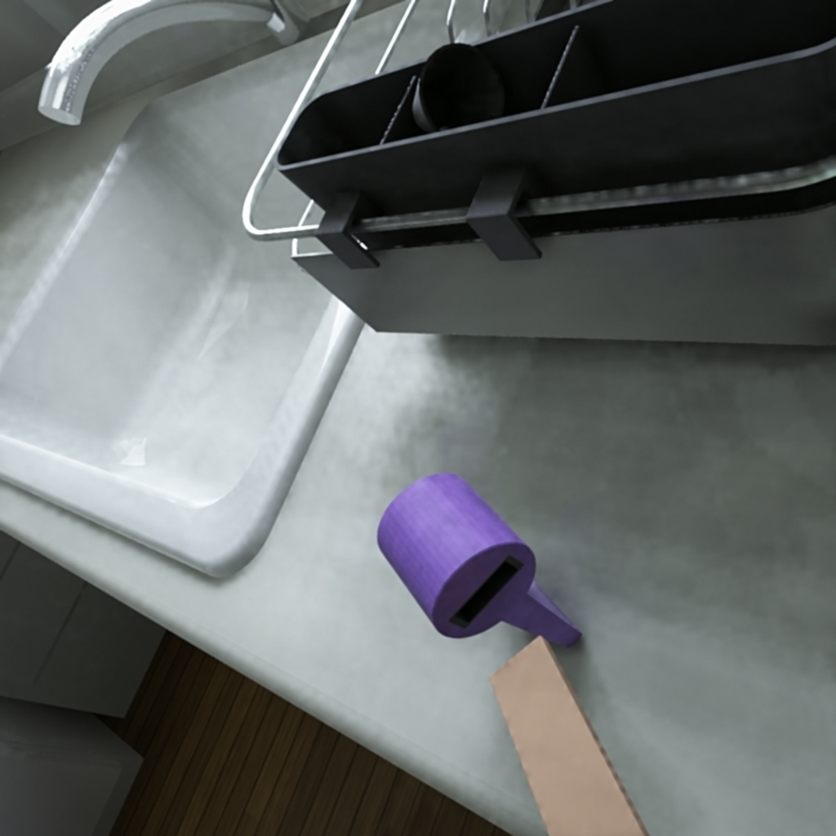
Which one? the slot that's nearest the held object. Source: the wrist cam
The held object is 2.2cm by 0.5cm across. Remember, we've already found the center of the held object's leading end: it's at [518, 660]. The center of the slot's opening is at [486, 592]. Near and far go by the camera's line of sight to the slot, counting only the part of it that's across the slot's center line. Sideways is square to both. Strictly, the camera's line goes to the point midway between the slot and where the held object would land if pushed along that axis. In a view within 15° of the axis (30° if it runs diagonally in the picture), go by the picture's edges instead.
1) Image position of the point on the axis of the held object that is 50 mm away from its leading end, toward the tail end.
[576, 789]
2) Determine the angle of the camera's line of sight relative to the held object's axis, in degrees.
43°
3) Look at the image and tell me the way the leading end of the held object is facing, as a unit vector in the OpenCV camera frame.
[-0.17, -0.36, 0.92]
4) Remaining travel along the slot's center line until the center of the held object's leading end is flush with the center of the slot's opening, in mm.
29 mm
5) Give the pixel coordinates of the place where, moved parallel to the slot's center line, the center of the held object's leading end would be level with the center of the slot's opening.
[469, 598]
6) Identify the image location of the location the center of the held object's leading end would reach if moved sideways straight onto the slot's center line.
[536, 652]
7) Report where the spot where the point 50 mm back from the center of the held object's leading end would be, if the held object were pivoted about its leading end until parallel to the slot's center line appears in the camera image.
[626, 796]
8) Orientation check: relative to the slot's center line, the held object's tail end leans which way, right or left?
Left
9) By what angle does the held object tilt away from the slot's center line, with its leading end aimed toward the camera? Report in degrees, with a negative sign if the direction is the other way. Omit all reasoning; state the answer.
-21
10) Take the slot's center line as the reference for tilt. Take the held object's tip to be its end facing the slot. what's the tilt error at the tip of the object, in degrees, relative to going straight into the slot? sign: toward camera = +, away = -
-21°
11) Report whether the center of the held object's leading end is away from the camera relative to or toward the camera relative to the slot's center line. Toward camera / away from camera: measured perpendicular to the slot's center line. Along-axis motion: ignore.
Toward
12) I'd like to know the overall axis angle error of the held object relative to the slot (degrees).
23°
